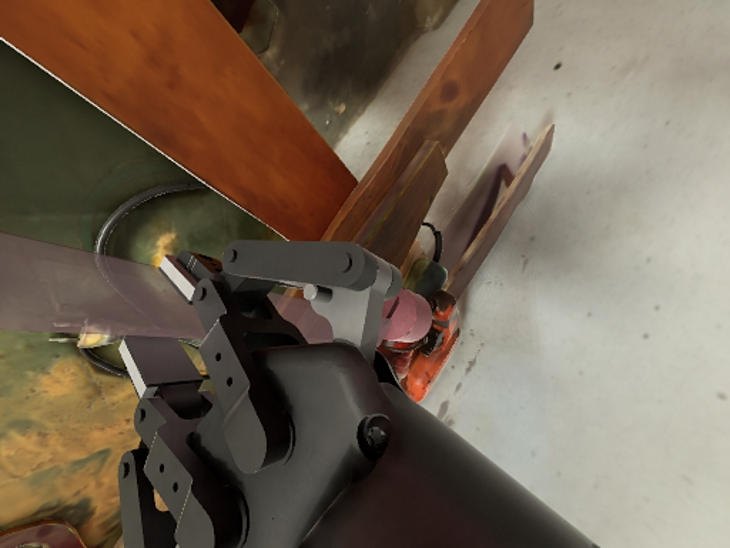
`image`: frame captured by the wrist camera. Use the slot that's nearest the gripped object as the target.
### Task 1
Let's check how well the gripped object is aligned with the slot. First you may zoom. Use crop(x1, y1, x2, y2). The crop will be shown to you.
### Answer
crop(280, 230, 430, 380)
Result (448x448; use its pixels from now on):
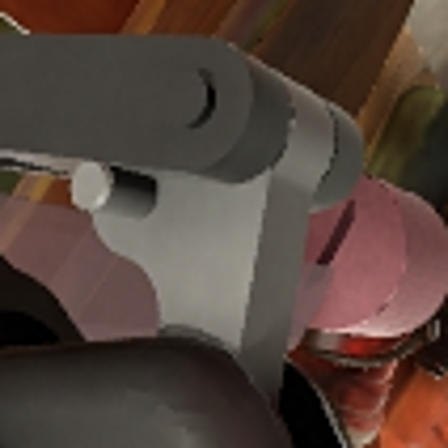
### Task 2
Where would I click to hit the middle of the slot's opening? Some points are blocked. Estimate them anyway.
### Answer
(331, 247)
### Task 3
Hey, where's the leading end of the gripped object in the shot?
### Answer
(313, 310)
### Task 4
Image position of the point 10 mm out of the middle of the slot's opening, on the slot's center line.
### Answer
(319, 244)
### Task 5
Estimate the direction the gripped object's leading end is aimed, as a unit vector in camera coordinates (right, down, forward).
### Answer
[0.54, 0.23, 0.81]
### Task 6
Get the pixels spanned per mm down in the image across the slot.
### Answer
2.7
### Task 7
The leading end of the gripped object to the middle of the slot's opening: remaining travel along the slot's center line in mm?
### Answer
Can't tell exactly from this far: probably 0 to 16 mm. A closer look would help.
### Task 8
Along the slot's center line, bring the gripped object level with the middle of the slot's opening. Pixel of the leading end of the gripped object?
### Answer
(314, 310)
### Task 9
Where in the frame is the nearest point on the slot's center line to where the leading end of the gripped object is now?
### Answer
(330, 247)
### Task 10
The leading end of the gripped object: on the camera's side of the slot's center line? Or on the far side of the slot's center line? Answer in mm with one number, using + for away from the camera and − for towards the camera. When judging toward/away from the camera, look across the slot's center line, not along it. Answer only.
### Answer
3
